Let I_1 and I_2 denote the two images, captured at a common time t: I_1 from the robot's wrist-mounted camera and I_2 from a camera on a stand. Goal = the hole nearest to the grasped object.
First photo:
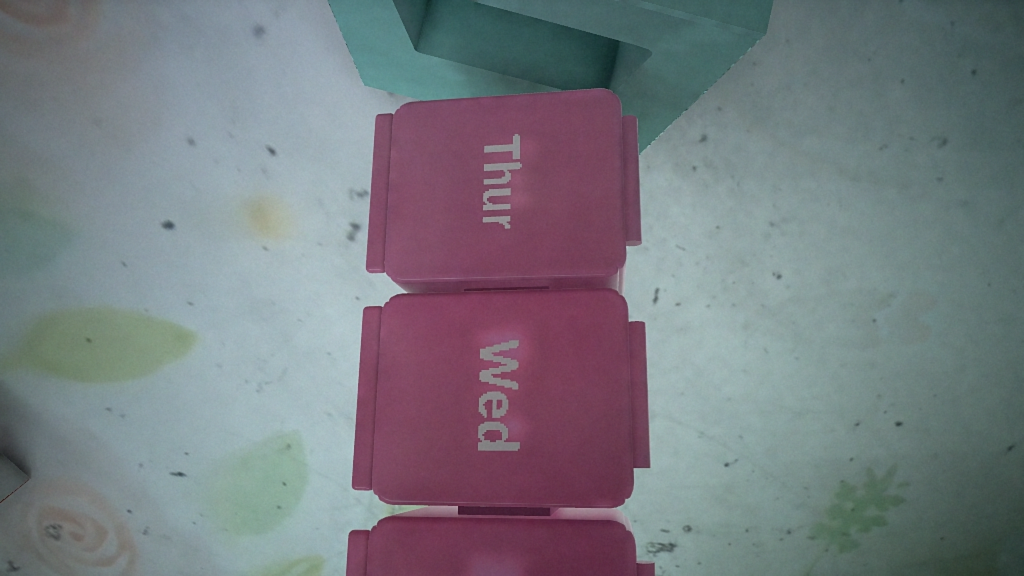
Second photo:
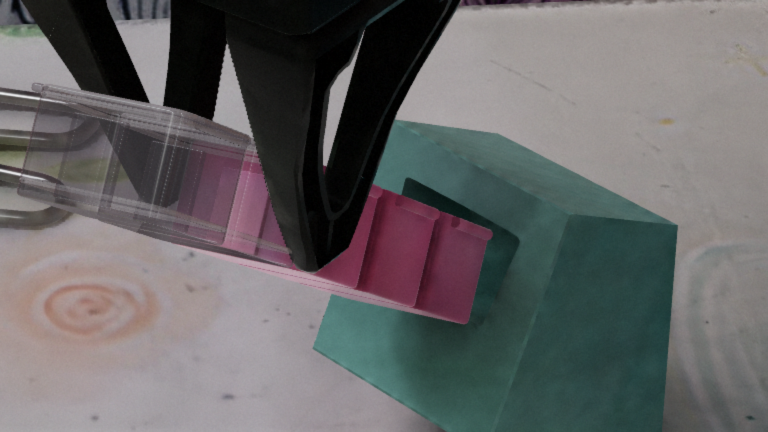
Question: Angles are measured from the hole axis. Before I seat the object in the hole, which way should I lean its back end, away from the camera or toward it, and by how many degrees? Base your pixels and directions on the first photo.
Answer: Away from the camera, by 12 degrees.
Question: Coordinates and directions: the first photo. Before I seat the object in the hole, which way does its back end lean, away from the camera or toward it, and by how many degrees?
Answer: Toward the camera, by 12 degrees.
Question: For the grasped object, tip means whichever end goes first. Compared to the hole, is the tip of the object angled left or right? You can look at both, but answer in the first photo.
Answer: Left.
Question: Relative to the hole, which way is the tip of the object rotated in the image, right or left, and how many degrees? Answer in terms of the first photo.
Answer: Left, 12 degrees
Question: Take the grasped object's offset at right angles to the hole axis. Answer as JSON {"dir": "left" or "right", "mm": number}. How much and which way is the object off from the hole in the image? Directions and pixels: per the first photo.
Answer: {"dir": "right", "mm": 3.0}
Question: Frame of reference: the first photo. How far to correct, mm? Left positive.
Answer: 3.0 mm
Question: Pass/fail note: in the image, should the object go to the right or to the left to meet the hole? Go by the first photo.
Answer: To the left
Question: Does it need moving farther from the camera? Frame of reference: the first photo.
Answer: No.
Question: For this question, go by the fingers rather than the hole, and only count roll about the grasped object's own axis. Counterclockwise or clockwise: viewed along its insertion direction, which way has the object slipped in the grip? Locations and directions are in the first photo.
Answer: It has slipped counterclockwise in the grip.
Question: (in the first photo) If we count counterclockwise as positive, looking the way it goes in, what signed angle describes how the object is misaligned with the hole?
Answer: 14°
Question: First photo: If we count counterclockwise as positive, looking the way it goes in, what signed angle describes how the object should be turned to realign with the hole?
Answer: -14°
